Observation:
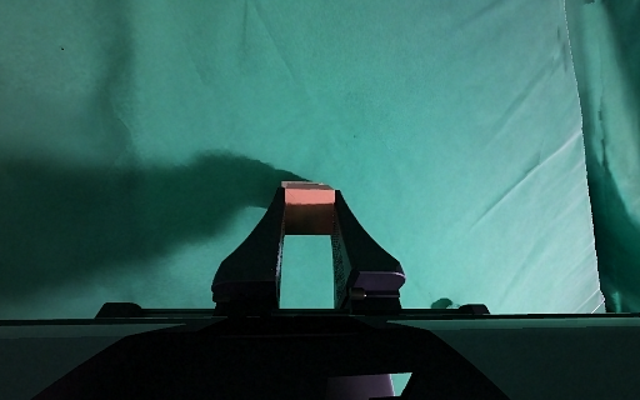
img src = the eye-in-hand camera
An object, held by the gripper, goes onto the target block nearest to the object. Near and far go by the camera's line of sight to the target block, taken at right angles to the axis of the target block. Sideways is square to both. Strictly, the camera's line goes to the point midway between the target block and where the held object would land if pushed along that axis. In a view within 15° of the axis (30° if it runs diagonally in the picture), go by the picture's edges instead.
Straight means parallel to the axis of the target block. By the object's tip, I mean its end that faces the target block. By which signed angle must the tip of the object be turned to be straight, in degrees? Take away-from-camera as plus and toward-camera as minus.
-10°
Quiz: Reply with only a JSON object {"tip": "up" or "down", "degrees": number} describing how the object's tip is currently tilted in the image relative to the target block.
{"tip": "up", "degrees": 9}
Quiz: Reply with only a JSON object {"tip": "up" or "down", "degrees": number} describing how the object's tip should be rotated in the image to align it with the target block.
{"tip": "down", "degrees": 9}
